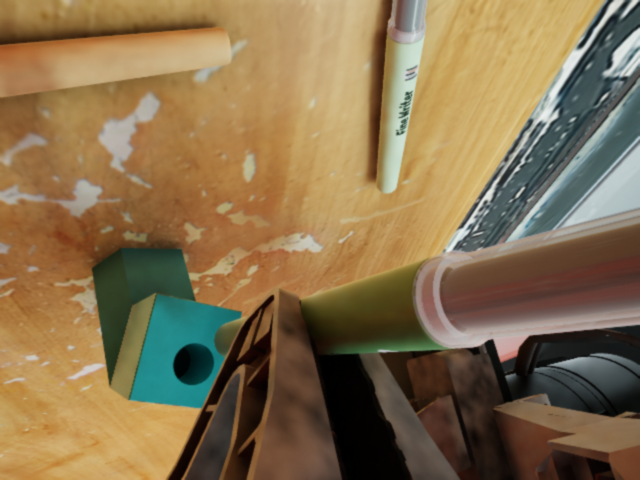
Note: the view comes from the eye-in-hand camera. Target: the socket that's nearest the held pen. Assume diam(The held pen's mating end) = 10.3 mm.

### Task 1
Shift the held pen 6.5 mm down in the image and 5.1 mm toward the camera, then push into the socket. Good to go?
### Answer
Not yet. Swing the held pen's rear end 3° down in the image, pivoting on its leading end. Then make that move, and slide it straight in.
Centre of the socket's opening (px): (194, 363)
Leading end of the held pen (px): (230, 340)
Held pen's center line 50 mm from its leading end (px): (328, 322)
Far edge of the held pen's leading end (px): (246, 341)
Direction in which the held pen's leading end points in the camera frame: [-0.51, 0.24, 0.83]
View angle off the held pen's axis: 20°
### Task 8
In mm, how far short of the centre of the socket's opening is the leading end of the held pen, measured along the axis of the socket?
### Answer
Unclear when looking along the axis: about 12 to 27 mm. A side view would help.
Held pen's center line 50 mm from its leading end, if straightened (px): (324, 335)
